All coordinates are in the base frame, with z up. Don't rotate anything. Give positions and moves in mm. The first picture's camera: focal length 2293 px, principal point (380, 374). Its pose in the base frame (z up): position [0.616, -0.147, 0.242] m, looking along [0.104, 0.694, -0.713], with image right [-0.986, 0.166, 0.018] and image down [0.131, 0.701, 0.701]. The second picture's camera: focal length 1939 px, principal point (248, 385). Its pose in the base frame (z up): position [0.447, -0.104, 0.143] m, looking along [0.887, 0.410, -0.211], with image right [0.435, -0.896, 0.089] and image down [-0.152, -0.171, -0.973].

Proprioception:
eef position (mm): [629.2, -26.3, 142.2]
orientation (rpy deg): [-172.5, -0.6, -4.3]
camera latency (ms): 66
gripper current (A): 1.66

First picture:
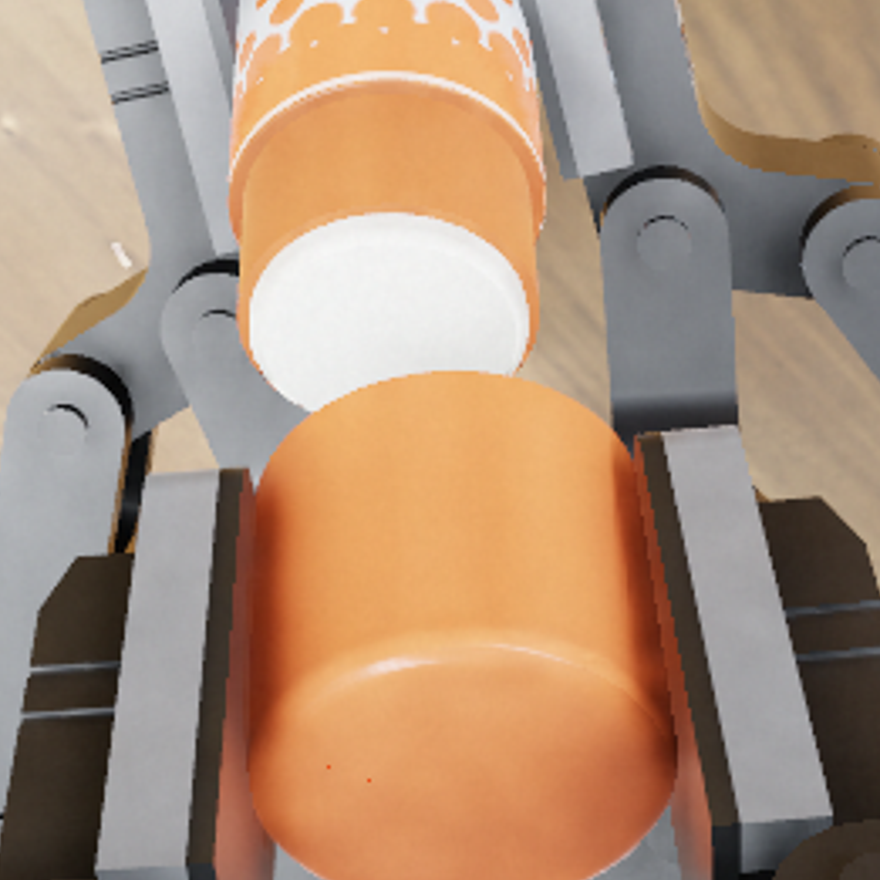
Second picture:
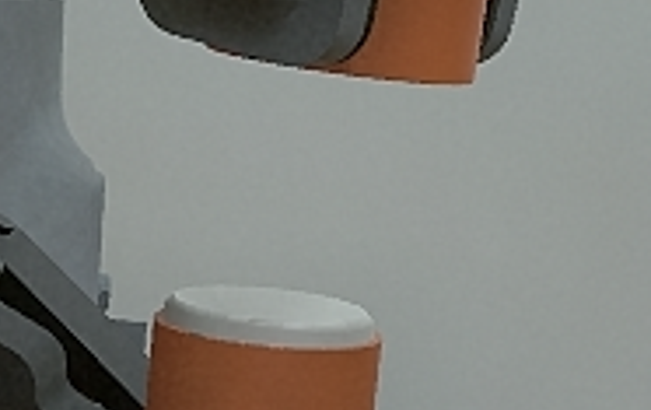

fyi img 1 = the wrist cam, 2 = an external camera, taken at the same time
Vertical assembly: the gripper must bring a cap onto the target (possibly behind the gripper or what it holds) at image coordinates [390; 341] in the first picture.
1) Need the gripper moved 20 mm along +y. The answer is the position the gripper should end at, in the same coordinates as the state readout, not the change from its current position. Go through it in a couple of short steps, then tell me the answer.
Now at [629.2, -26.3, 142.2]
Move by [0.0, 20.0, 0.0]
x: 629.2 + 0.0 = 629.2
y: -26.3 + 20.0 = -6.3
z: 142.2 + 0.0 = 142.2
Final answer: [629.2, -6.3, 142.2]

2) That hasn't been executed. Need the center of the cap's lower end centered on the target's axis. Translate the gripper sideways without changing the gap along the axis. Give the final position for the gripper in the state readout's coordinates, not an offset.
[634.0, -18.9, 142.2]
